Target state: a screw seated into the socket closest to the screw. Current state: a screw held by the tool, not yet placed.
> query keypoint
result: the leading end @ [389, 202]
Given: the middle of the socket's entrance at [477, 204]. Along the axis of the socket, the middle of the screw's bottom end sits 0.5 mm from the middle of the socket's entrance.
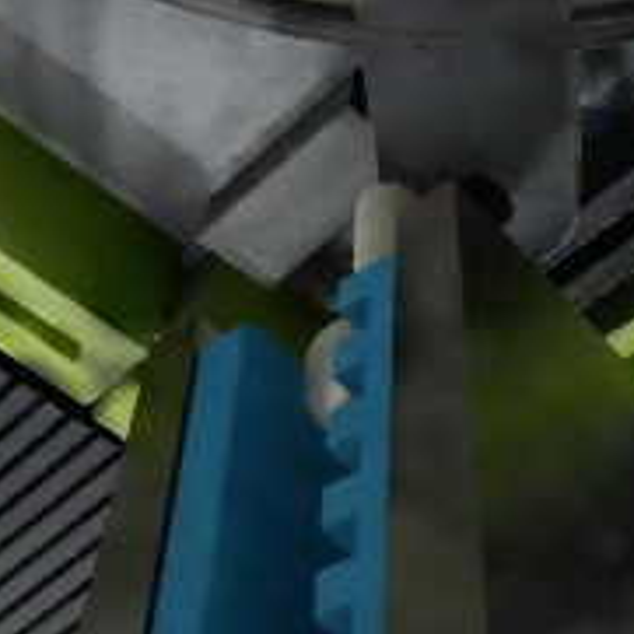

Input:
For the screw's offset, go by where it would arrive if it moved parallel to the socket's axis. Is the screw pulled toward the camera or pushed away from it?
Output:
pushed

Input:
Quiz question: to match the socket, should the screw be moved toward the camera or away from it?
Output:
Toward it

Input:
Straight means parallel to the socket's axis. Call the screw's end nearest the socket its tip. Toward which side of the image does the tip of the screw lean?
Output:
Left

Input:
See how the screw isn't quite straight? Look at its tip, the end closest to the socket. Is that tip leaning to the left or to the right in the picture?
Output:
Left

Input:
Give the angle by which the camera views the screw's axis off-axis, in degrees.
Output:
43

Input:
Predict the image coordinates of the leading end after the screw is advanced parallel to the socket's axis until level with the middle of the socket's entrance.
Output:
[390, 197]
